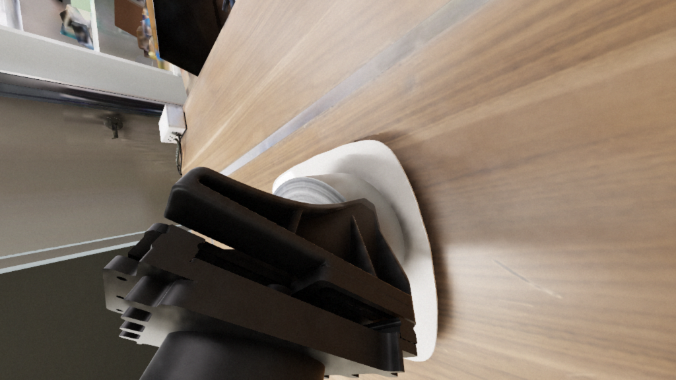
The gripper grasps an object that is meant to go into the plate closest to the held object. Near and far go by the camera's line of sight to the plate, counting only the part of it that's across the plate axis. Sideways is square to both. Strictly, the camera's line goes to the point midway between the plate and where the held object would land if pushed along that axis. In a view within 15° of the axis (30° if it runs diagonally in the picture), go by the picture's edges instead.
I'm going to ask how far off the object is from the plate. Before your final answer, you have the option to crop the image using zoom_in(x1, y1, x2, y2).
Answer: zoom_in(260, 10, 630, 380)
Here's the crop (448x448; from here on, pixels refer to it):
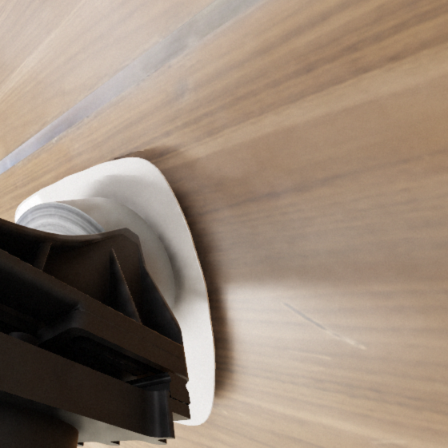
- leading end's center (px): [99, 273]
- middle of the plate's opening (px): [89, 284]
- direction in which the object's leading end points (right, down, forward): [0.61, -0.13, 0.78]
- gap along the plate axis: 4.8 mm
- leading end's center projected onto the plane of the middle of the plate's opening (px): [102, 272]
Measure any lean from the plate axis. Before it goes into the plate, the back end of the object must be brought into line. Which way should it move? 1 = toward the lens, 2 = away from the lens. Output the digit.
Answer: 2
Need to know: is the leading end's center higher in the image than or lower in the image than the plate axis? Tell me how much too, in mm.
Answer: higher, 5.3 mm
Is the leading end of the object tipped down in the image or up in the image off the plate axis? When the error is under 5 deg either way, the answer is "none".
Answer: none
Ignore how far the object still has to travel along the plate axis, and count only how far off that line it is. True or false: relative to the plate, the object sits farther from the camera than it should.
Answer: False
